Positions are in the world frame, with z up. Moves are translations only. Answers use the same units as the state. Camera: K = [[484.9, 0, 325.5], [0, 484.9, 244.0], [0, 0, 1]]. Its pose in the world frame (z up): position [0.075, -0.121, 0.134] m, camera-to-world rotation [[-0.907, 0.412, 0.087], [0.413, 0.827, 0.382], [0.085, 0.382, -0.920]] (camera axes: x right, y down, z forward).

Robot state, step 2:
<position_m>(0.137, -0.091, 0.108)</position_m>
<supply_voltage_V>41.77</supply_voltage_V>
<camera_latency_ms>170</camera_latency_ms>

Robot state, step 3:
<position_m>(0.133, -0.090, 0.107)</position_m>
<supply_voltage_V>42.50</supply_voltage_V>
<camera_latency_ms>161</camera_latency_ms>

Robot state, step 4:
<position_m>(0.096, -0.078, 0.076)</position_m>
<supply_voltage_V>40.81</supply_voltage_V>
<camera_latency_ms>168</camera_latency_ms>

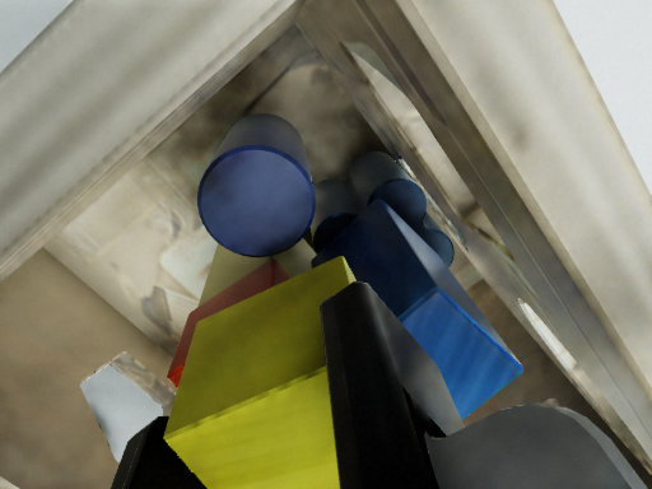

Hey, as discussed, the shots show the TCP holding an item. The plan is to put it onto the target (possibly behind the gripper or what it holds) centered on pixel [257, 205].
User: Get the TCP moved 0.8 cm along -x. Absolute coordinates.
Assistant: (0.088, -0.078, 0.076)
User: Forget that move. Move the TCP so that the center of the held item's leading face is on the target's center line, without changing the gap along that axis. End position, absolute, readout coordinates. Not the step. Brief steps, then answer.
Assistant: Now at (0.096, -0.078, 0.076)
Move by (0.002, -0.019, 0.000)
x: 0.096 + 0.002 = 0.098
y: -0.078 - 0.019 = -0.097
z: 0.076 + 0.000 = 0.076
Answer: (0.098, -0.097, 0.076)
